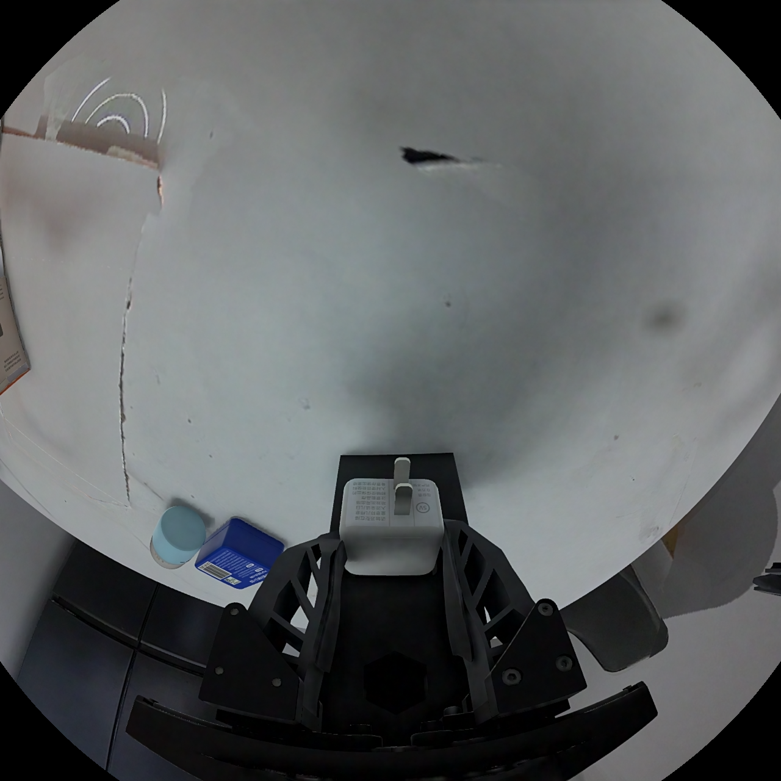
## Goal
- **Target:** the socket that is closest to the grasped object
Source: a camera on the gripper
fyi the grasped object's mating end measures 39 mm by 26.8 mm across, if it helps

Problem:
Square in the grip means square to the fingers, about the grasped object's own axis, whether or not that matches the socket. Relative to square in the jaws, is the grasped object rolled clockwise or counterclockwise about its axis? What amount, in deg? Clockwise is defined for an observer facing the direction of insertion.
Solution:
1 degree clockwise

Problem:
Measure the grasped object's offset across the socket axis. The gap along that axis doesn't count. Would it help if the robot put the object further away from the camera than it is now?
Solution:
Yes

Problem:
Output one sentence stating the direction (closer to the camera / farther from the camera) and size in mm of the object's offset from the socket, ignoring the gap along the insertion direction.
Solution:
The object is 3 mm closer to the camera.

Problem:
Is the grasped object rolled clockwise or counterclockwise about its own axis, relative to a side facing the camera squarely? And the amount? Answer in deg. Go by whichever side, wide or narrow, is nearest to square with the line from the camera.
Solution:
4 degrees counterclockwise

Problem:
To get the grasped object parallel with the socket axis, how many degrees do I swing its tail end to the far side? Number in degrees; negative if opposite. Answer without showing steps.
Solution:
-1
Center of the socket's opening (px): [393, 551]
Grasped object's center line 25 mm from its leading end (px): [390, 522]
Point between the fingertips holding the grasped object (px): [390, 514]
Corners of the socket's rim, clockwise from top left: [352, 528], [432, 526], [437, 575], [349, 577]
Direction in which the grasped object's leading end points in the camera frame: [-0.04, 0.86, 0.51]
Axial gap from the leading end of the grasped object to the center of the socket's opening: 4 mm
